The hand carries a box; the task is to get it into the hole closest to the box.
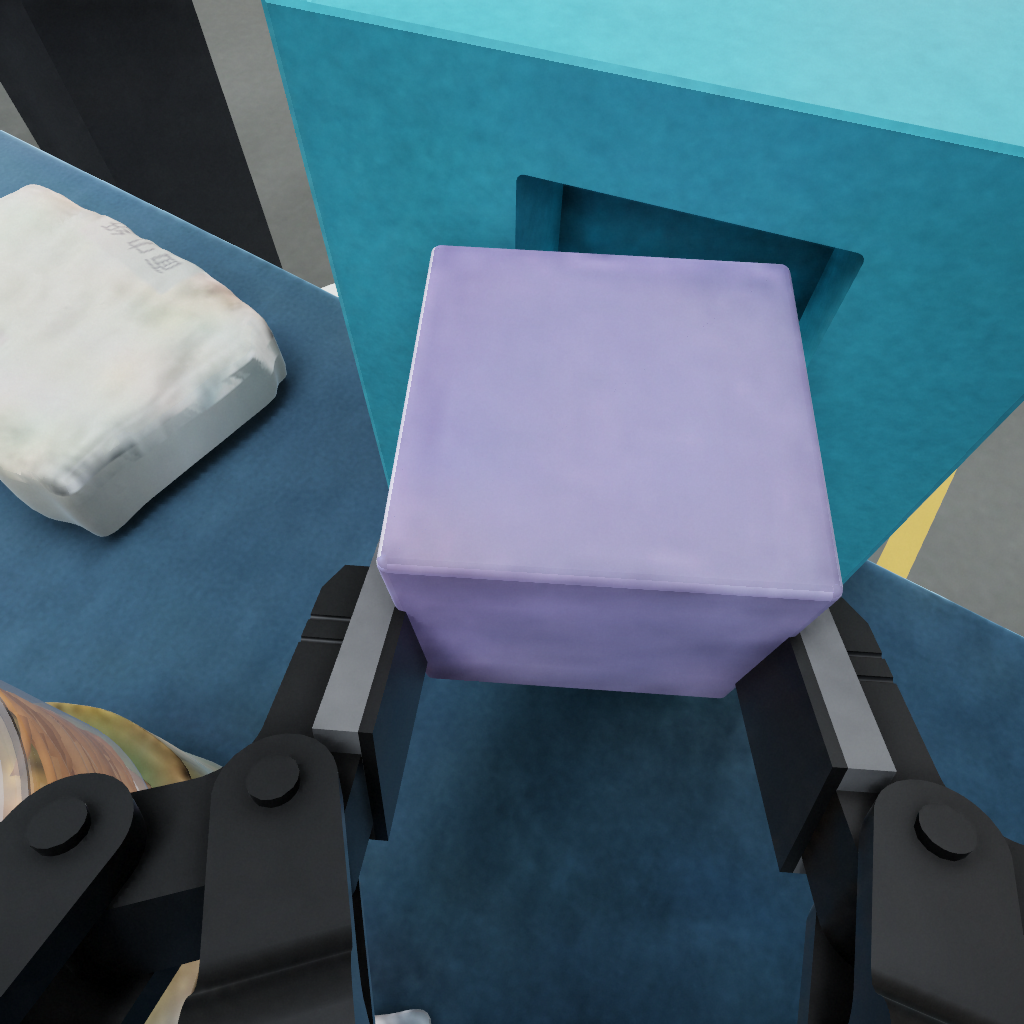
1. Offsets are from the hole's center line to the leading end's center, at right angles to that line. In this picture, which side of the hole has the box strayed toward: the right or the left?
It has strayed toward the left.

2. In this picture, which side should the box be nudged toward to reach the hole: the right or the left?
It should be nudged toward the right.

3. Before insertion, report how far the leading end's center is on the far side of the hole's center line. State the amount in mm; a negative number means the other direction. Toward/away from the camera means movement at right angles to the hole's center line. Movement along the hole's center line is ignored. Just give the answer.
1.4

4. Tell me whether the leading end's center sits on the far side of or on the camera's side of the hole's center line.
far side
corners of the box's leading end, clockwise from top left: (431, 240), (790, 256), (705, 449), (457, 435)
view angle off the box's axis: 51°
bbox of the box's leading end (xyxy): [431, 240, 790, 449]
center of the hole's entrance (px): (652, 338)
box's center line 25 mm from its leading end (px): (589, 490)

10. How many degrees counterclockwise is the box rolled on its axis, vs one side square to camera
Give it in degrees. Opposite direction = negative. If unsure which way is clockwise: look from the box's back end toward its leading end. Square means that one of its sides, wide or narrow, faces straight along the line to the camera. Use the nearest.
-4
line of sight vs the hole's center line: 45°
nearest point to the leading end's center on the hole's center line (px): (639, 374)
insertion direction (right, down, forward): [0.34, -0.81, 0.48]
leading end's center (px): (592, 363)

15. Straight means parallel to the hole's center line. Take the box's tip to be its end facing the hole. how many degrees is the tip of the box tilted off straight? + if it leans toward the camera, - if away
+2°

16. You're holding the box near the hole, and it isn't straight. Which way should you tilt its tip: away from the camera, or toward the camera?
away
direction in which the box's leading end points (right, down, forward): [0.07, -0.89, 0.45]
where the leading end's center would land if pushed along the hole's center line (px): (606, 328)
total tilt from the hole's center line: 16°
